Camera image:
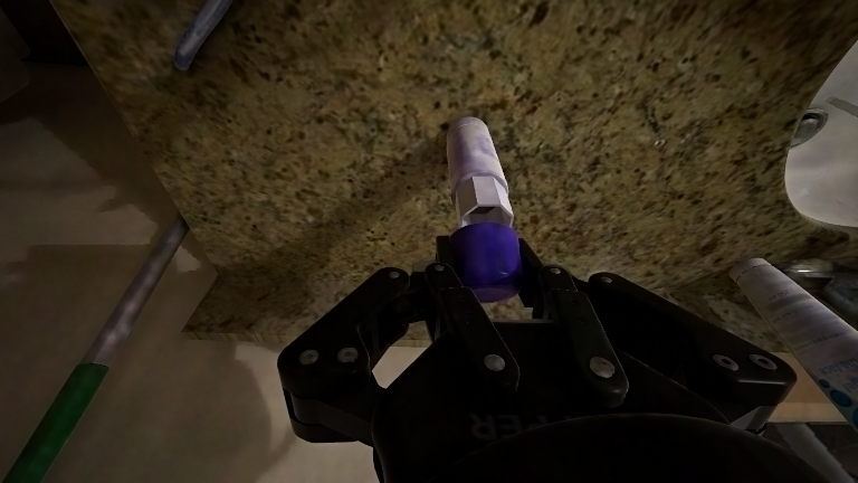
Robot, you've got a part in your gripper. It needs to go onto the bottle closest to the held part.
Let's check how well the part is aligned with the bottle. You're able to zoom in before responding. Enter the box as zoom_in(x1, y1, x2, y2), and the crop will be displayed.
zoom_in(420, 160, 550, 290)
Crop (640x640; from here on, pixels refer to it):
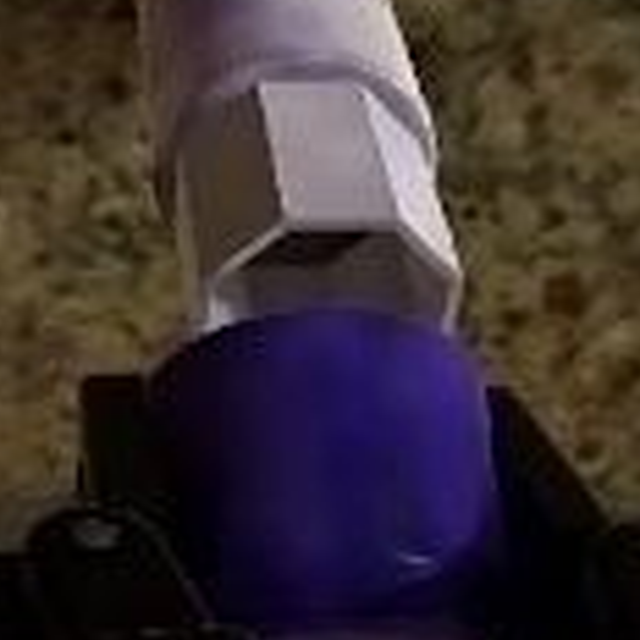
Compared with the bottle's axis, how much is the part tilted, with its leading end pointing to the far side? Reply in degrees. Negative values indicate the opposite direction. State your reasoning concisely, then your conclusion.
If it were straight, the part would be seen about 44° from end-on
It's seen about 62° from end-on
Its back end leans 62 - 44 = 18° to the far side, so its leading end points to the near side
So: -18
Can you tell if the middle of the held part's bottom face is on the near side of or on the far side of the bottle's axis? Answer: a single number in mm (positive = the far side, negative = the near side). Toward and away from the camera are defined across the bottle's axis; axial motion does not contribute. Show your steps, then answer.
Leading end at [307, 387], bottle at [325, 324]
Gap along the axis ≈ 9.4 mm
Pushed straight on, it lands at [295, 331]
Its miss has a component of 0.3 px to the far side
Scale that way ≈ 6.64 px/mm
Offset = 0.3 / 6.64 = 0.0 mm
So: 0.0
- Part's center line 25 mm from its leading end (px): [327, 607]
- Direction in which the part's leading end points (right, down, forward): [0.00, -0.88, 0.47]
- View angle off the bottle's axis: 42°
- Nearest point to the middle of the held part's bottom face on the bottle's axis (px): [337, 381]
